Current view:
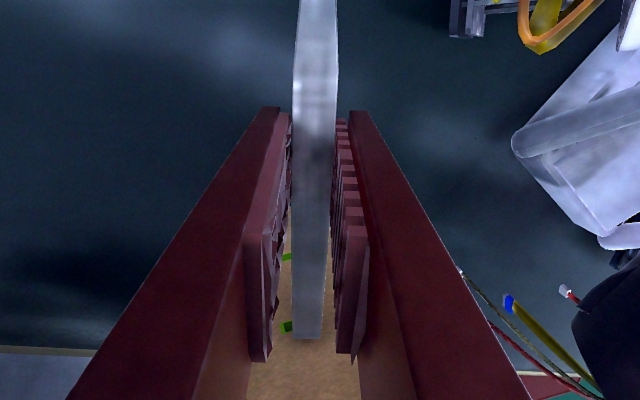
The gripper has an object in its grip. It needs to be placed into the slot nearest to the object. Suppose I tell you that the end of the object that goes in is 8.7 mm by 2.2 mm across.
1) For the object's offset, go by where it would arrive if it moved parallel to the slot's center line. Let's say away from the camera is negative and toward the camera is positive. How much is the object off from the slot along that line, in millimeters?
+6.5 mm

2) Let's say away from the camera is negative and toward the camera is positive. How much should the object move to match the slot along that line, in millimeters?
-6.5 mm

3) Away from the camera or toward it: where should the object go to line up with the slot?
Away from it

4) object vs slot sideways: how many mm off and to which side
1.3 mm, right

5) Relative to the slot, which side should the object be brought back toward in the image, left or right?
Left

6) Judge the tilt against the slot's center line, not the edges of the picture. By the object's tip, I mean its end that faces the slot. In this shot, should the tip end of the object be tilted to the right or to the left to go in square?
It should be tilted to the right.

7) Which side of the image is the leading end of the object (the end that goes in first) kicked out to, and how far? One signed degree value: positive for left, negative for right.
8°

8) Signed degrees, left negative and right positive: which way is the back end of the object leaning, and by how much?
+8°

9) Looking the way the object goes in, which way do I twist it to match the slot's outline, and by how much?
Counterclockwise, 15°

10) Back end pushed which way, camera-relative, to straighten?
Away from the camera.

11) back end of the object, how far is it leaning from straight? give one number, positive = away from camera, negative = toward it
-2°
